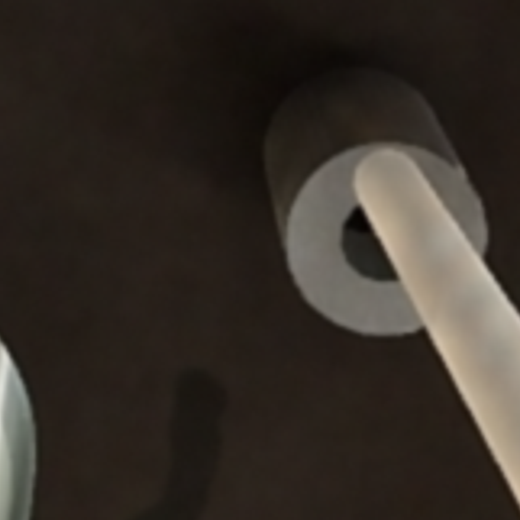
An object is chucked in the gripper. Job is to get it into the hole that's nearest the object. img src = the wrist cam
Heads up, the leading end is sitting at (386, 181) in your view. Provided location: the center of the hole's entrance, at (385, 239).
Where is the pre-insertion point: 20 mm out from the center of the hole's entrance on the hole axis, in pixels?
(401, 281)
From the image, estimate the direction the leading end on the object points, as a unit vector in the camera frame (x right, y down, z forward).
[0.04, -0.15, 0.99]
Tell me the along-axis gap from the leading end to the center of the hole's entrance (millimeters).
6.9 mm
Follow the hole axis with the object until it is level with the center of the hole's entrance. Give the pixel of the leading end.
(381, 168)
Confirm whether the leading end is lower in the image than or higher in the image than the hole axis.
Higher
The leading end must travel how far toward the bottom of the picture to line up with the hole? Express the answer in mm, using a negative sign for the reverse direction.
9.1
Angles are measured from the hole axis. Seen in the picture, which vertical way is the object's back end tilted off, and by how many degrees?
Up, 4°
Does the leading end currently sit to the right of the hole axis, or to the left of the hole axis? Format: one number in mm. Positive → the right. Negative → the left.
-0.8
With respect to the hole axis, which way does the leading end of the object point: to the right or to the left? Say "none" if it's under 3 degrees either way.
none
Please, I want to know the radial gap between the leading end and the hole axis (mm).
9.2 mm
